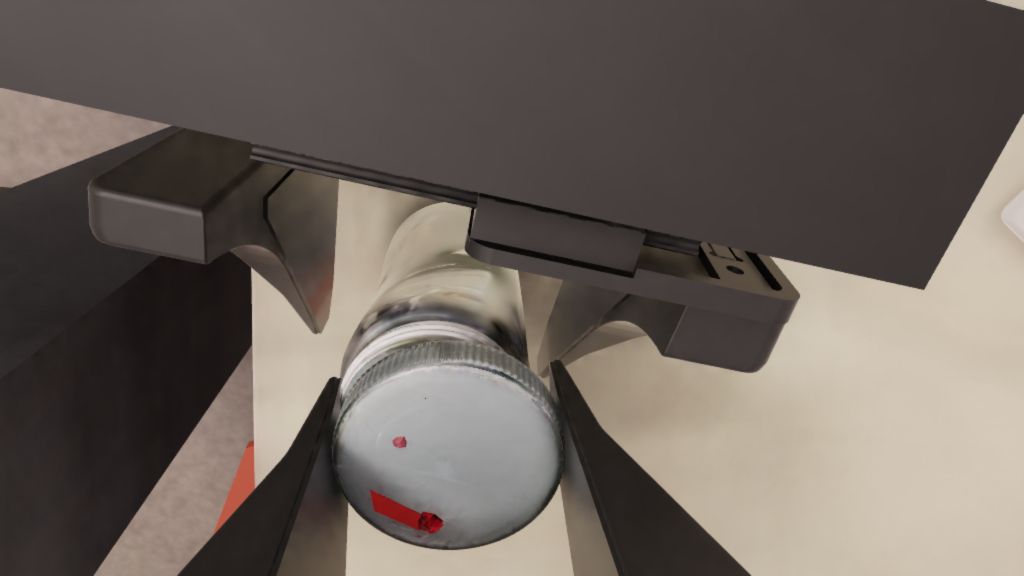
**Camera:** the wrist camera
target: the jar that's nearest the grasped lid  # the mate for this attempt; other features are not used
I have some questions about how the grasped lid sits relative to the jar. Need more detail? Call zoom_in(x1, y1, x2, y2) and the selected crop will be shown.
zoom_in(260, 136, 700, 576)
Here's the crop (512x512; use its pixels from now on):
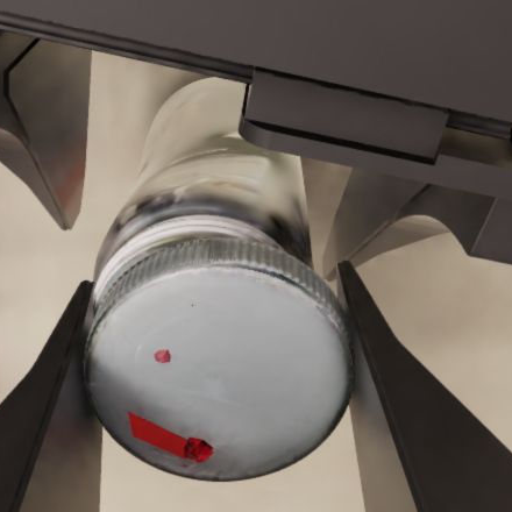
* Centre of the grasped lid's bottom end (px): (222, 349)
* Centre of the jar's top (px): (200, 333)
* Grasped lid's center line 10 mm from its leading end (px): (219, 381)
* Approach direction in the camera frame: [-0.04, -0.38, 0.92]
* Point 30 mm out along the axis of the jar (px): (187, 430)
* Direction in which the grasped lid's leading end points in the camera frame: [-0.03, -0.41, 0.91]
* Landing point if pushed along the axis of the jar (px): (223, 338)

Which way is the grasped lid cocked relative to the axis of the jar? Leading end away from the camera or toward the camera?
Toward

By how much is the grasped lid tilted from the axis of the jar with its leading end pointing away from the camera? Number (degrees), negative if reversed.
-2
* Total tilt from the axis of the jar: 2 degrees
